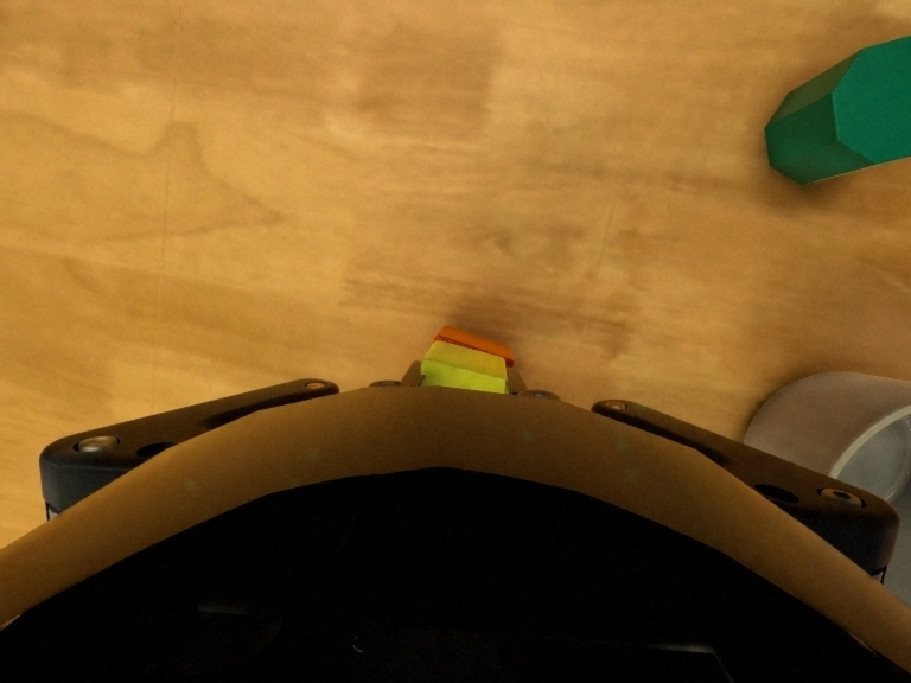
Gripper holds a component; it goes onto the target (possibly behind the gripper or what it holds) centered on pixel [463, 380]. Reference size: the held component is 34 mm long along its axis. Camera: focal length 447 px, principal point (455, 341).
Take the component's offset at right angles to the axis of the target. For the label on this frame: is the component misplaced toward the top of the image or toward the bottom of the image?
Bottom
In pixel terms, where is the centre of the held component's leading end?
(467, 383)
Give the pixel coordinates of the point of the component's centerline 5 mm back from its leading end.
(466, 387)
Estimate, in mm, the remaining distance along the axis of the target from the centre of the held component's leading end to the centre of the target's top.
Unclear when looking along the axis: probably 0 to 15 mm. A look from the side would settle it.
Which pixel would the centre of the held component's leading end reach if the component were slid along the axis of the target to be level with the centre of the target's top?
(467, 382)
